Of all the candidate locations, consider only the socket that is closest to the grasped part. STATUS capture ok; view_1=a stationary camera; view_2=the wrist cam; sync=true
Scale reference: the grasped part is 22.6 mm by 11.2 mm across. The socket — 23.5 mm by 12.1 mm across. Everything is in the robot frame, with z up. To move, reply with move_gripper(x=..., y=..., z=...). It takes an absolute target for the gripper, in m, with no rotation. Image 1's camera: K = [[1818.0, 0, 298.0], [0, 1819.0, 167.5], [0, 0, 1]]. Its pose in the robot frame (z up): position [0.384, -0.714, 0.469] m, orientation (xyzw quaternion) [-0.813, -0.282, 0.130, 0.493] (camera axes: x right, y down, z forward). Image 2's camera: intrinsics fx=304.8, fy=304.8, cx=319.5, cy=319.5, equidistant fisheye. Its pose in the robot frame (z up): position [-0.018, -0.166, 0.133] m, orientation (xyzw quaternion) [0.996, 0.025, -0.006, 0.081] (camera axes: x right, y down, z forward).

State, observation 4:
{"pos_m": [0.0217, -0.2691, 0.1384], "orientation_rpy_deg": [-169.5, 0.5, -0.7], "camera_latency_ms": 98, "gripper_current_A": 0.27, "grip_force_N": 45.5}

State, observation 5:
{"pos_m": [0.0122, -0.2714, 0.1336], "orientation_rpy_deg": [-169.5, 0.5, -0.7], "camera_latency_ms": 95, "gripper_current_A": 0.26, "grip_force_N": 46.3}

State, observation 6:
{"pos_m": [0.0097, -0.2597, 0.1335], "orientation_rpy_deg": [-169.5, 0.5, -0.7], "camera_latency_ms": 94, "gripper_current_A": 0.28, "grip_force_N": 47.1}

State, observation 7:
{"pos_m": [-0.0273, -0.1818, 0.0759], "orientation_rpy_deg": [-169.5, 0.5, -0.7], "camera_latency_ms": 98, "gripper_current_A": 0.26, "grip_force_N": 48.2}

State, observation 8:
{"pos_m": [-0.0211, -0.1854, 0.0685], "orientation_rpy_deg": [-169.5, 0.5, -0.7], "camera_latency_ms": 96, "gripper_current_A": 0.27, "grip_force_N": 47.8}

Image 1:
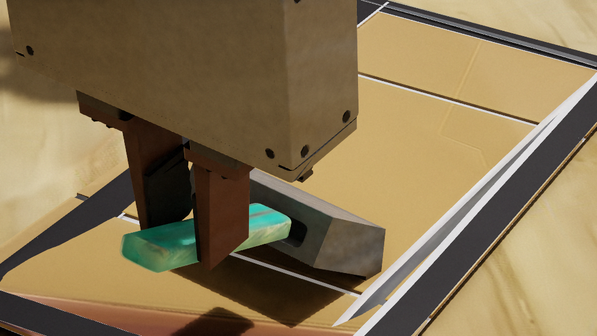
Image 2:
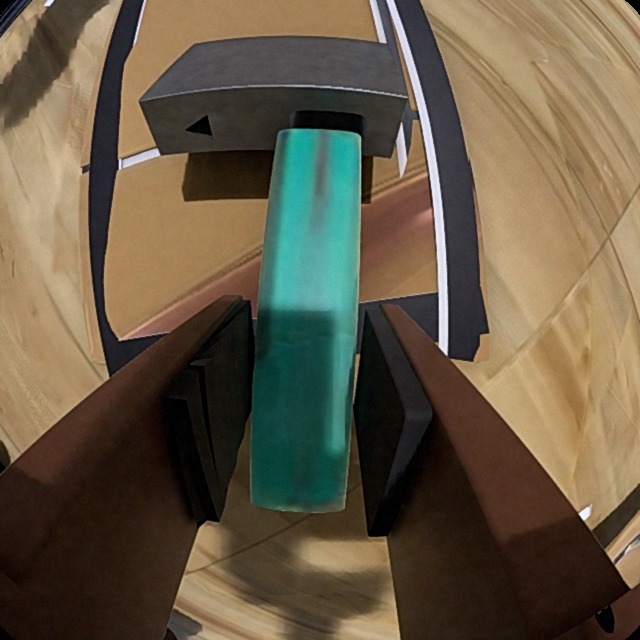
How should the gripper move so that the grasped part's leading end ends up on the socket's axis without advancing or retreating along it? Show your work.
Now at [-0.0211, -0.1854, 0.0685]
Move by [0.0022, -0.0012, -0.0020]
x: -0.0211 + 0.0022 = -0.0189
y: -0.1854 - 0.0012 = -0.1866
z: 0.0685 - 0.0020 = 0.0665
Final answer: move_gripper(x=-0.0189, y=-0.1866, z=0.0665)
